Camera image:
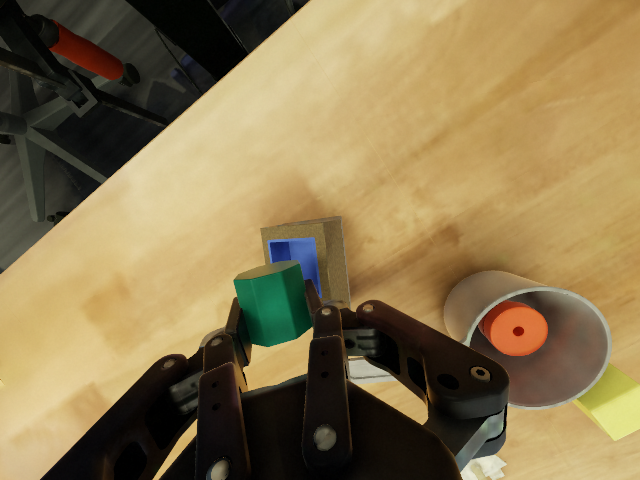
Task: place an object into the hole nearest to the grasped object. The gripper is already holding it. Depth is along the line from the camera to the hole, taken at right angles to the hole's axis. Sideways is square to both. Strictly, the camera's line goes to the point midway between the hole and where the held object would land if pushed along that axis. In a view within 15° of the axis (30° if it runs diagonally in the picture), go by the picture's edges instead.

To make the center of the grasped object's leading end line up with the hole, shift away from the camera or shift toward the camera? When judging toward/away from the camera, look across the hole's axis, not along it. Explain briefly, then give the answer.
Leading end at (295, 287), hole at (293, 267)
Gap along the axis ≈ 15.9 mm
Pushed straight in, it lands at (309, 280)
Its miss has a component of 9.2 px toward the camera
Scale that way ≈ 1.09 px/mm
Offset = 9.2 / 1.09 = 8.4 mm
So: Away
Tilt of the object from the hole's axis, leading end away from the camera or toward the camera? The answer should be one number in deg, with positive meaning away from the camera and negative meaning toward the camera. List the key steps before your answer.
If it were straight, the object would be seen about 42° from end-on
It's seen about 47° from end-on
Its rear end leans 47 - 42 = 5° away from the camera, so its leading end points toward the camera
So: -5
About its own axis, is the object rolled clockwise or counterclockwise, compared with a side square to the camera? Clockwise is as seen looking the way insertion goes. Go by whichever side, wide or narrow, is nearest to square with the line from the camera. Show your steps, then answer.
Across its leading end, its midline runs from (289, 260) to (302, 315)
Square to the camera, that would run from (282, 262) to (309, 314)
So it's rolled about 20° clockwise
So: Clockwise
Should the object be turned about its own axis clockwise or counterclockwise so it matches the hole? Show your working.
Across its leading end, its midline runs from (289, 260) to (302, 315)
Matched to the hole, that would run from (290, 260) to (300, 314)
So it's rolled about 5° counterclockwise
So: Clockwise
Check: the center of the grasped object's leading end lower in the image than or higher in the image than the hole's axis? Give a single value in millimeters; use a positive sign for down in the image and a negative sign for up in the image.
13.1
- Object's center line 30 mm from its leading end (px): (260, 307)
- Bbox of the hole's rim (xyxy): [269, 240, 319, 295]
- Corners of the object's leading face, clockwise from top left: (279, 261), (299, 259), (312, 316), (292, 314)
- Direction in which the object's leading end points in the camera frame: [0.58, -0.21, 0.79]
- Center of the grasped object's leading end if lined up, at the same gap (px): (279, 273)
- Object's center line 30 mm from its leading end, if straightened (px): (263, 305)
